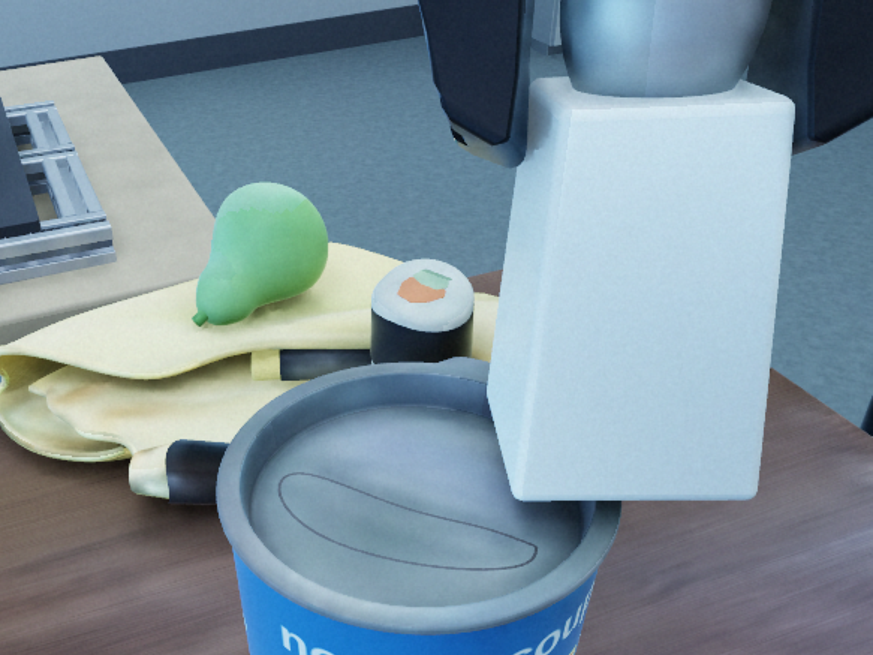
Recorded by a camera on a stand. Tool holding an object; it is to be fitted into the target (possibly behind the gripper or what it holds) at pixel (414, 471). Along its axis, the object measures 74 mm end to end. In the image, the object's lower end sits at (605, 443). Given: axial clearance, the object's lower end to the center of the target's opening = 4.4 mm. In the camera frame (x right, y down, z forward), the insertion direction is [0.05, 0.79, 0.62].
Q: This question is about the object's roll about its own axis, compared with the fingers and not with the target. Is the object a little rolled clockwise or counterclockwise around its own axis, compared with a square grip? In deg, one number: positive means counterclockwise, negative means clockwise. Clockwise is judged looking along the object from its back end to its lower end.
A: 9
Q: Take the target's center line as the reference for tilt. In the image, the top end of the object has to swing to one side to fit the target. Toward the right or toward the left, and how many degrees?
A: Toward the right, 2°
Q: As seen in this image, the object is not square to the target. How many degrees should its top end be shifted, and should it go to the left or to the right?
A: 2 degrees, to the right
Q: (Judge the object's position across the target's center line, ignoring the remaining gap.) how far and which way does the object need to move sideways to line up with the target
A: 30.1 mm left
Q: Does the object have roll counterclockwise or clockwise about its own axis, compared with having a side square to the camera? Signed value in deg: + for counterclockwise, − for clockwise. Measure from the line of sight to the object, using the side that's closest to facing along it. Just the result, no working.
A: 16
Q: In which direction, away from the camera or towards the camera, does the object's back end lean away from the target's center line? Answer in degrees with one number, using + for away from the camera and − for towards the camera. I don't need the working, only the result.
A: 10
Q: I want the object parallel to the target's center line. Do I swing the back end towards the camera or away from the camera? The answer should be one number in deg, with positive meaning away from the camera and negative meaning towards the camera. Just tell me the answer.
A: -10
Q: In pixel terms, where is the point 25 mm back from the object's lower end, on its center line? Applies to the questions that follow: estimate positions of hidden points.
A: (624, 297)
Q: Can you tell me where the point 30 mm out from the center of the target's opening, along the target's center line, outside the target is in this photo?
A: (419, 316)
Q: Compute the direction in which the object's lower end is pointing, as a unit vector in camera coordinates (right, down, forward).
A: [0.05, 0.88, 0.47]
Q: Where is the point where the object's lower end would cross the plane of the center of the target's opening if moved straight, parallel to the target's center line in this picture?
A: (601, 464)
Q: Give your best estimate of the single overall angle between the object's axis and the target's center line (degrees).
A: 10°
